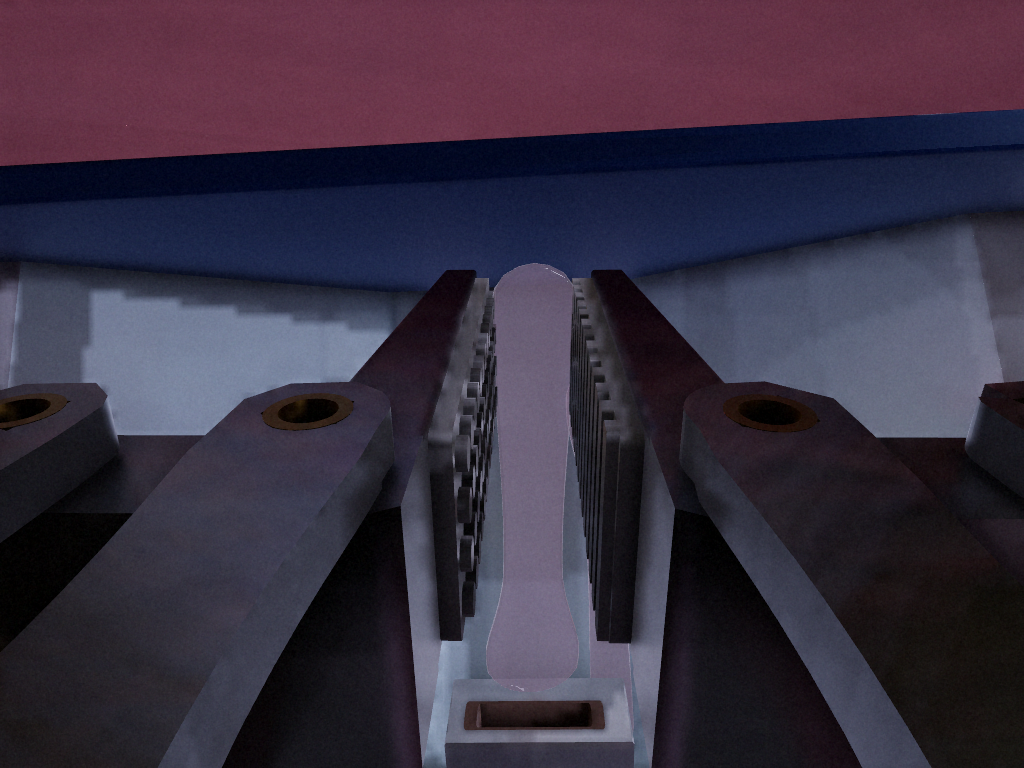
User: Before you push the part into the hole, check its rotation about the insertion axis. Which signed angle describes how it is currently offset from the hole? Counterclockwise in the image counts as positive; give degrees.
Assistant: +4°
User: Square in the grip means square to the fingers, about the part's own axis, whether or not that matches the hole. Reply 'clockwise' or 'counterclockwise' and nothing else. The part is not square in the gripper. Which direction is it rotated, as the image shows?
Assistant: counterclockwise
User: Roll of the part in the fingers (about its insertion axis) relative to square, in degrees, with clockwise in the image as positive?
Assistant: -4°
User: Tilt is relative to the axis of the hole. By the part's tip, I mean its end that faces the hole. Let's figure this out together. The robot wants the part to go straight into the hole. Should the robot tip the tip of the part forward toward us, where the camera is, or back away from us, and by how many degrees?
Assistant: Forward toward us, 19 degrees.
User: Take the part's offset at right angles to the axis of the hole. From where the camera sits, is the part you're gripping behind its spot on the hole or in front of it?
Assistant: Behind
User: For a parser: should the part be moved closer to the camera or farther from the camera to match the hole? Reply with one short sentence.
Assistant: It should be moved closer to the camera.
